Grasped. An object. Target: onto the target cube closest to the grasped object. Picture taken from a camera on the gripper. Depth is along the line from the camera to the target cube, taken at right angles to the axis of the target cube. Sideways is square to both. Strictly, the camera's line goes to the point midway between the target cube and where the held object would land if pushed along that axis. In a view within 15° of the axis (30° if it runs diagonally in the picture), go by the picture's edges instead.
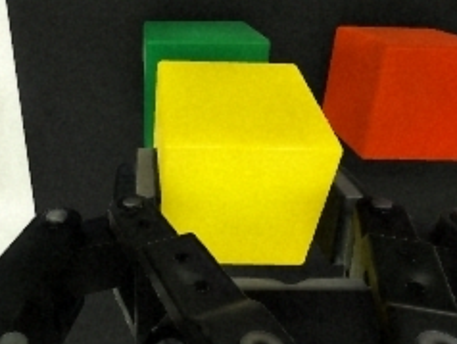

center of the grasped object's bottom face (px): (219, 118)
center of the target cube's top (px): (205, 100)
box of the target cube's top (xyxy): [144, 39, 271, 156]
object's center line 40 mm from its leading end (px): (236, 190)
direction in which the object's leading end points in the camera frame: [-0.01, -0.59, 0.81]
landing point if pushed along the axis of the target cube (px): (213, 106)
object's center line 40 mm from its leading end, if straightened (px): (240, 163)
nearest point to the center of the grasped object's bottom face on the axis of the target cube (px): (210, 111)
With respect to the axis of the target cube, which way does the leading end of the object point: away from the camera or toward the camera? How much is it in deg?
toward, 13 degrees
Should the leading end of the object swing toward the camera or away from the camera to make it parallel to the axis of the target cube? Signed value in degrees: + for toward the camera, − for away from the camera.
-13
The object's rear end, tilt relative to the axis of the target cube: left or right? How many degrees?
left, 7 degrees
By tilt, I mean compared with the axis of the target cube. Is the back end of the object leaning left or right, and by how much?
Left, 7°
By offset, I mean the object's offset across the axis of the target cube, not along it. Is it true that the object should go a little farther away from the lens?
No
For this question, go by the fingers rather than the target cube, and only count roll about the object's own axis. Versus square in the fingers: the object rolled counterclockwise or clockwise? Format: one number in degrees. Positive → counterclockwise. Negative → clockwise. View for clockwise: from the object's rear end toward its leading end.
-1
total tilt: 14 degrees
